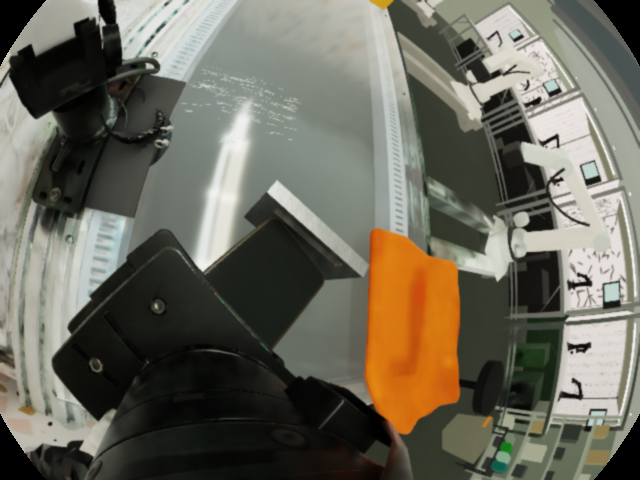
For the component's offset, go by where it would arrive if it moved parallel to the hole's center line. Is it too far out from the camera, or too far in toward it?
Too far out from the camera, 11.4 mm.
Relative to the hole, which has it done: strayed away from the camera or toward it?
away
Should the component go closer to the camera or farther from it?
Closer
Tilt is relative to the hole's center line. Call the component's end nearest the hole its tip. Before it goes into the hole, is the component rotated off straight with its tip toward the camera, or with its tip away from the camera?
It's rotated with its tip away from the camera.
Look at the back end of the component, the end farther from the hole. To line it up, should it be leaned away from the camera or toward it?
Away
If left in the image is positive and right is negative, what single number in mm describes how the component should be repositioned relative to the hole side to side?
-1.5 mm
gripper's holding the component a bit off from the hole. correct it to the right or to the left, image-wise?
to the right
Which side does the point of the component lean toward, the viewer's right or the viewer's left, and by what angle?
The viewer's right, 8°
